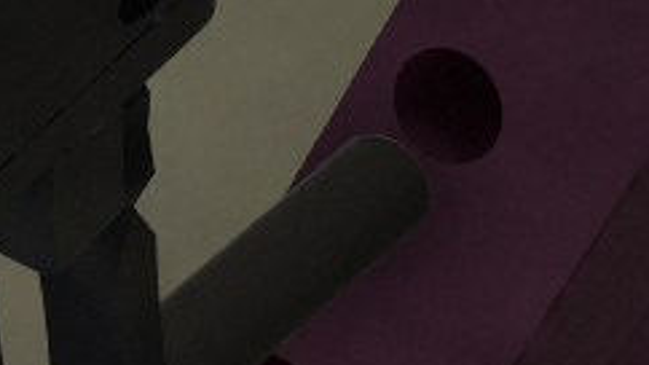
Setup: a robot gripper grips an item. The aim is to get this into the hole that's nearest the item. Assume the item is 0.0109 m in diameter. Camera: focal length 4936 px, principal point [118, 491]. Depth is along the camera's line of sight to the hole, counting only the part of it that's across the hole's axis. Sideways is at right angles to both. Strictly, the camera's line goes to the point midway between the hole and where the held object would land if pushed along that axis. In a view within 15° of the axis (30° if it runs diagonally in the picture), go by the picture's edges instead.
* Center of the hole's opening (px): [447, 106]
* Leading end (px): [396, 173]
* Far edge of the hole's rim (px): [405, 135]
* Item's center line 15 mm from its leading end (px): [300, 255]
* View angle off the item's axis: 54.9°
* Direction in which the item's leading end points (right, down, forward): [0.65, -0.57, 0.50]
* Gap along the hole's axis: 15.1 mm
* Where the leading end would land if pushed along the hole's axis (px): [465, 125]

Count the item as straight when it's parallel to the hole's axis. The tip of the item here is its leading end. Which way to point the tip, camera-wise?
Away from the camera.

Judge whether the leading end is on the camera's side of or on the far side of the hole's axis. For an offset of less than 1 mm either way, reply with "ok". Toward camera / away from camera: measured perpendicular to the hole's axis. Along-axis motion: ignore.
ok

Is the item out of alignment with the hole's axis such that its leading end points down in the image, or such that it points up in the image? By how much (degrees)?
5.2° up

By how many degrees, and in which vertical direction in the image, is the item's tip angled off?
5.2° up

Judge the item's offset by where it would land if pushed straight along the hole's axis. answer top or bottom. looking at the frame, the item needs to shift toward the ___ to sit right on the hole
top

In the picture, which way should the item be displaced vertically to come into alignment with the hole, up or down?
Up
